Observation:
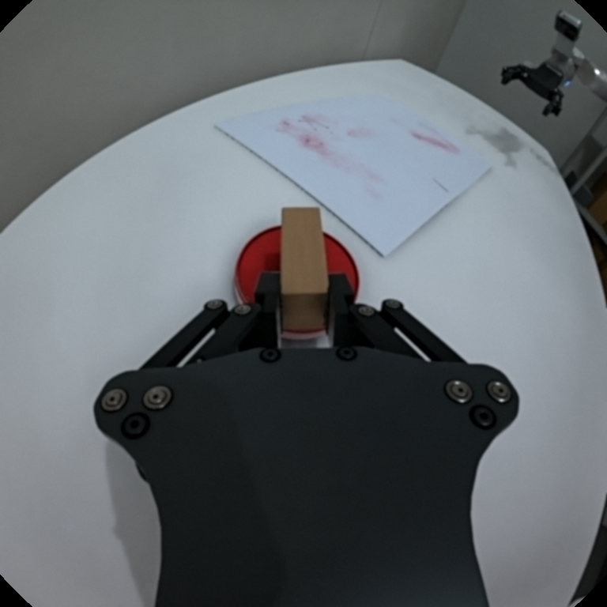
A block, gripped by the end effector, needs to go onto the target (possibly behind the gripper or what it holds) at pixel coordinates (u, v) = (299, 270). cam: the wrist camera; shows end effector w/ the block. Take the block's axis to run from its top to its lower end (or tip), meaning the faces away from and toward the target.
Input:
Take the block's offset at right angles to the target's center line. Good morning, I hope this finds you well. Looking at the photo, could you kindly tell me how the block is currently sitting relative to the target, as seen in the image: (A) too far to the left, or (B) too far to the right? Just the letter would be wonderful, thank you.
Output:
B

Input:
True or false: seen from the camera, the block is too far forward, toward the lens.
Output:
True

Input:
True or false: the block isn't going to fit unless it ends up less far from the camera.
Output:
False

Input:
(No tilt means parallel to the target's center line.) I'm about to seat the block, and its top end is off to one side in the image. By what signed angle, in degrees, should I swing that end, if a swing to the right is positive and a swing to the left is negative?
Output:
8°
